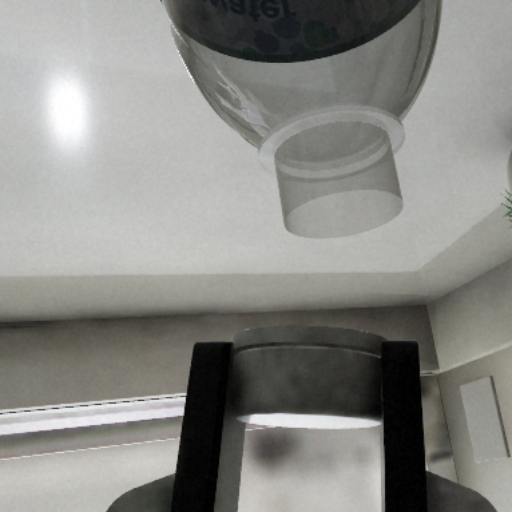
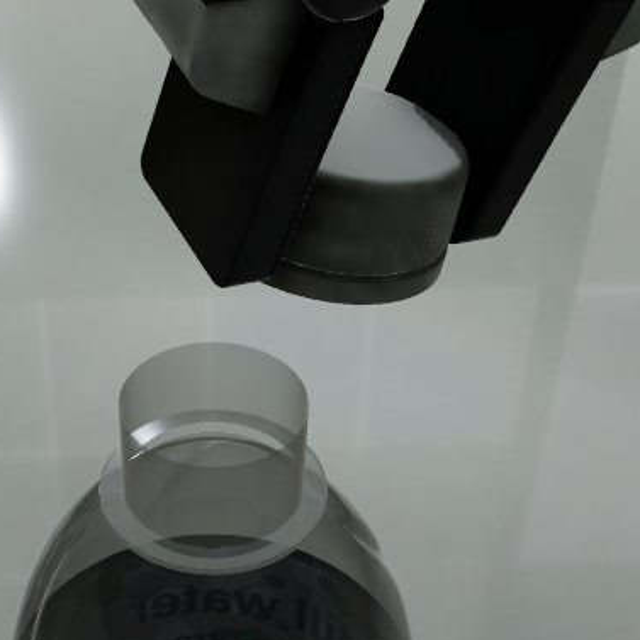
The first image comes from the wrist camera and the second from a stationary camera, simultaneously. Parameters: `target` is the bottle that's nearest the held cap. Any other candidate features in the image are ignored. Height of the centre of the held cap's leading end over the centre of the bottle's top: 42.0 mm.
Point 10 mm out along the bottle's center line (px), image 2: [213, 428]

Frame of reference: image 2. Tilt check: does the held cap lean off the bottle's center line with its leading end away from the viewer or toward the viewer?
Toward

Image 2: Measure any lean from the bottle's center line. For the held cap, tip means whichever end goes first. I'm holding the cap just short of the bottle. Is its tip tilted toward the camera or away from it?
Toward the camera.
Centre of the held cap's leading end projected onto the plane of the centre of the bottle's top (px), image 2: [303, 486]

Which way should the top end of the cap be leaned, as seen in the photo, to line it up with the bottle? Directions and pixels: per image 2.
Left
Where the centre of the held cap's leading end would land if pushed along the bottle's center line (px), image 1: [280, 144]
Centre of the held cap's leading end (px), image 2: [319, 237]
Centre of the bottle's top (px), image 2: [213, 481]
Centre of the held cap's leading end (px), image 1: [311, 342]
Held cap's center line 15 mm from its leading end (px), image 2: [347, 125]
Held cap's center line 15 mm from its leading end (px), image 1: [308, 422]
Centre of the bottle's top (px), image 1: [332, 152]

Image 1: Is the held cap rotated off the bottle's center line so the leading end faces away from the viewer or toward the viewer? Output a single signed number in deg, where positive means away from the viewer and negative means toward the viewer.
0

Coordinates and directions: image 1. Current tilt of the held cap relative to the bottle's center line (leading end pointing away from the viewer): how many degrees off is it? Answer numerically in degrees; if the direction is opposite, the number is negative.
0
